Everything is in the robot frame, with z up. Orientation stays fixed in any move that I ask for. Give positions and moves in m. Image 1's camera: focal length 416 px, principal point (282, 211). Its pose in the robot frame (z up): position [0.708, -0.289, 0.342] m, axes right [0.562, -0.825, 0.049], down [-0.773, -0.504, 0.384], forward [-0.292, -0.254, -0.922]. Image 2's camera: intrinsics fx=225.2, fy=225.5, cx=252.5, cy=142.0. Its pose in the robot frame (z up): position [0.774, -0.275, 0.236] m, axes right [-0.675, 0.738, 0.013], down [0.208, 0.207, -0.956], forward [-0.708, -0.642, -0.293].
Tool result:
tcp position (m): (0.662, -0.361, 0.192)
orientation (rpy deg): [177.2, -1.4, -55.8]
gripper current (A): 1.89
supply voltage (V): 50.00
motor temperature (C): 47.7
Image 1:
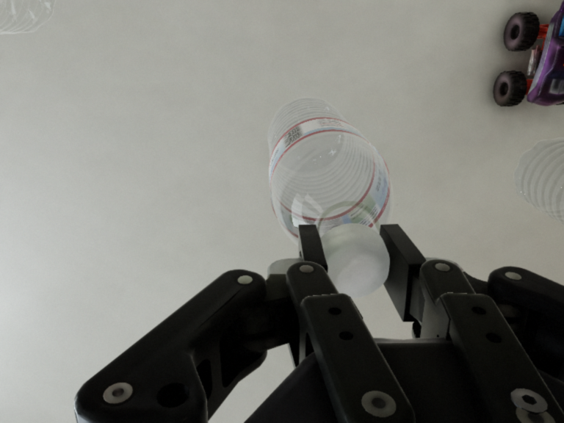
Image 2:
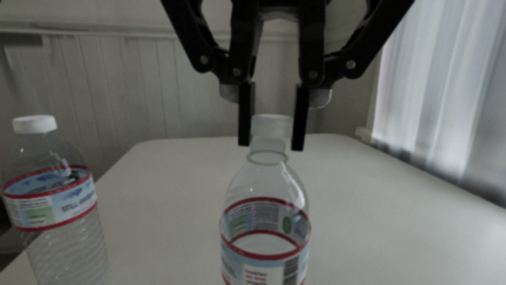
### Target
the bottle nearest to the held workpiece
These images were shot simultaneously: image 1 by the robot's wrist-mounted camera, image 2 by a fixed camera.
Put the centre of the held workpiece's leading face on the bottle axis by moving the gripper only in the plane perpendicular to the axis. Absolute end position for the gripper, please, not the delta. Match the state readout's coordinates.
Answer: (0.665, -0.361, 0.192)

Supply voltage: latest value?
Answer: 50.00 V
